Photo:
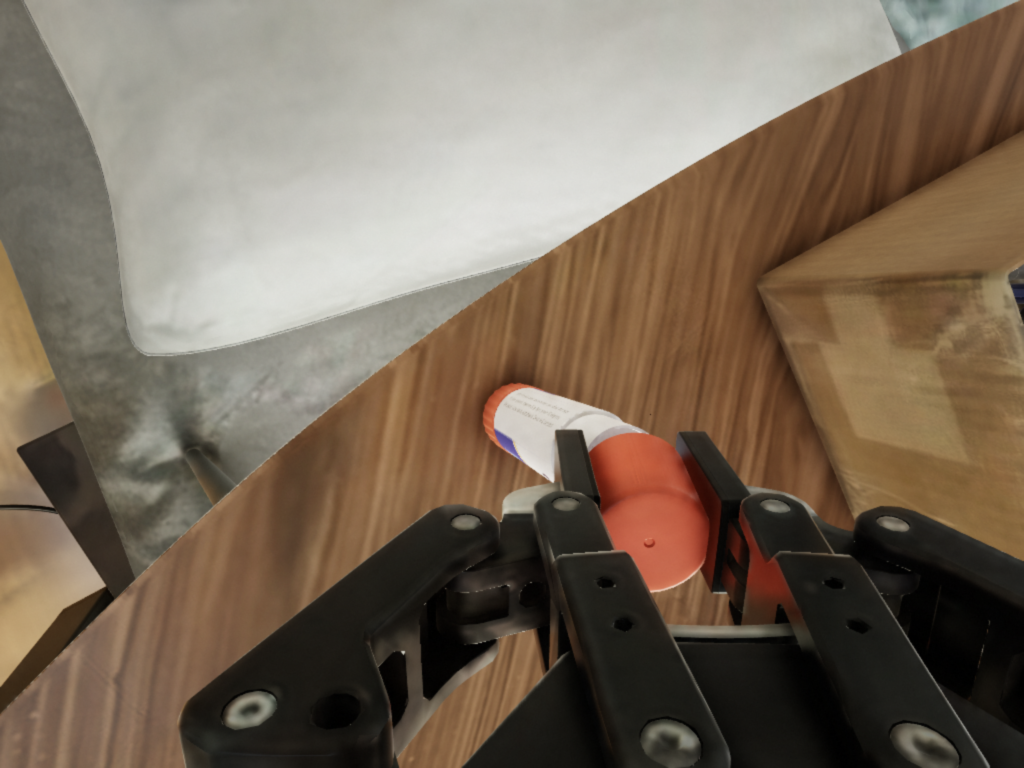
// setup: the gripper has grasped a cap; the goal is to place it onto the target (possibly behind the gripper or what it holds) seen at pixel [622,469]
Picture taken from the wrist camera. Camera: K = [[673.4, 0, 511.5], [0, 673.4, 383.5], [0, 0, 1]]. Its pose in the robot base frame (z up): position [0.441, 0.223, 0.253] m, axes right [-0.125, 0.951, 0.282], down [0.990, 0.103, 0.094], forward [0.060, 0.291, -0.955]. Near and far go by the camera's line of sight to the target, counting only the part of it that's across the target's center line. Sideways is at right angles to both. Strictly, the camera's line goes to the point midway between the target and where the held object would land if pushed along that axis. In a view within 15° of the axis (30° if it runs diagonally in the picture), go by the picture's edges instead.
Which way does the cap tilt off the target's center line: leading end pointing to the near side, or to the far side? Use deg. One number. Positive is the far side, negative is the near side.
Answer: +8

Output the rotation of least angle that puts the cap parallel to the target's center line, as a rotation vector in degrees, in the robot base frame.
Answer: [-15, -18, 0]

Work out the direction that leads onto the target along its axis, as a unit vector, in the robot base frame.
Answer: [0.00, 0.00, -1.00]

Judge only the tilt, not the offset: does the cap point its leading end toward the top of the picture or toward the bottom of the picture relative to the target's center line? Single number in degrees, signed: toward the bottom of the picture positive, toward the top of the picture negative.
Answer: -22

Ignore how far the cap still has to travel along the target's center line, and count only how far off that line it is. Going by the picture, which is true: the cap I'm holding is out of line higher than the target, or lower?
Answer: lower

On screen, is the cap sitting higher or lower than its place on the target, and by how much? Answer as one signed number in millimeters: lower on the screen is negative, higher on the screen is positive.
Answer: -1.6 mm

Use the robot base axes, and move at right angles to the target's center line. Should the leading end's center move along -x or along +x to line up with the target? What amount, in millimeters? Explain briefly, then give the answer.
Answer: Move toward the bottom of the picture ≈ -1.6 mm, along [0.94, -0.35, 0.00]
Move to the far side ≈ 0.9 mm, along [0.35, 0.94, 0.00]
x: -1.6 × 0.94 + 0.9 × 0.35 = -1.2 mm
Answer: -x, 1.2 mm

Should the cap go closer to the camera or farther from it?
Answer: Farther

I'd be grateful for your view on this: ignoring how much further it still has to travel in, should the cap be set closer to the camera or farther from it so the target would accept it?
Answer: farther
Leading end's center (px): (631, 481)
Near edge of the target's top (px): (585, 450)
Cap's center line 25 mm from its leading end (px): (648, 540)
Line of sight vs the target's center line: 29°
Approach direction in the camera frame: [-0.28, -0.09, 0.95]
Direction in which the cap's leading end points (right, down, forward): [0.02, -0.37, 0.93]
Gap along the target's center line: 8.2 mm
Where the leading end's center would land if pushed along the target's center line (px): (616, 473)
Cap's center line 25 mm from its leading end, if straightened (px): (685, 509)
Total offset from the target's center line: 1.9 mm
